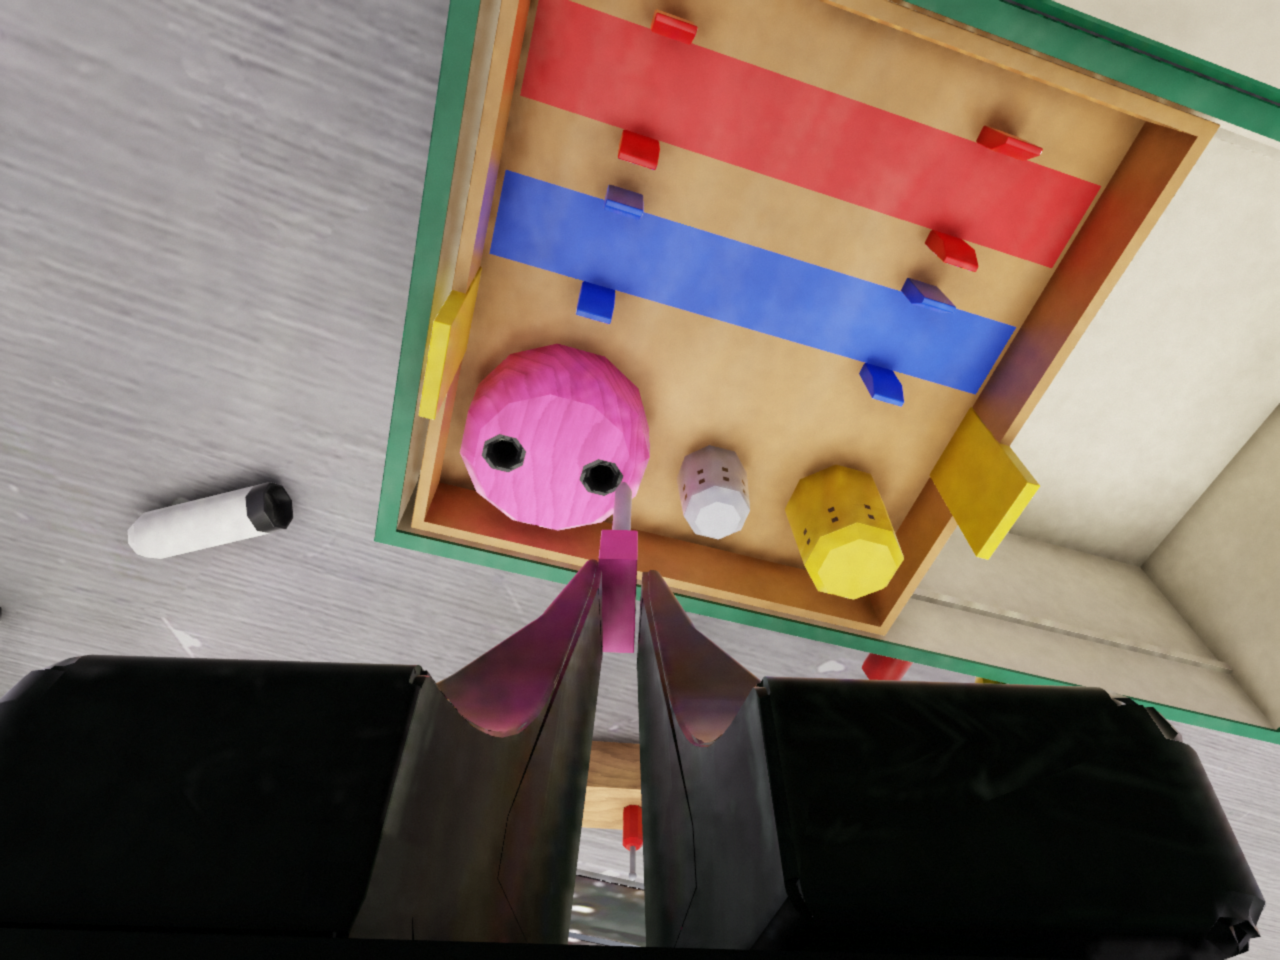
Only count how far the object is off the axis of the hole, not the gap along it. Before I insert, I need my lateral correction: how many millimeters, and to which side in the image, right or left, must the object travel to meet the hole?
6 mm, left
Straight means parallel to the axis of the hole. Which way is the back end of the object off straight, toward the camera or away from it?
Toward the camera, by 5°.
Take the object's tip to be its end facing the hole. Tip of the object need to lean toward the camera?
Yes
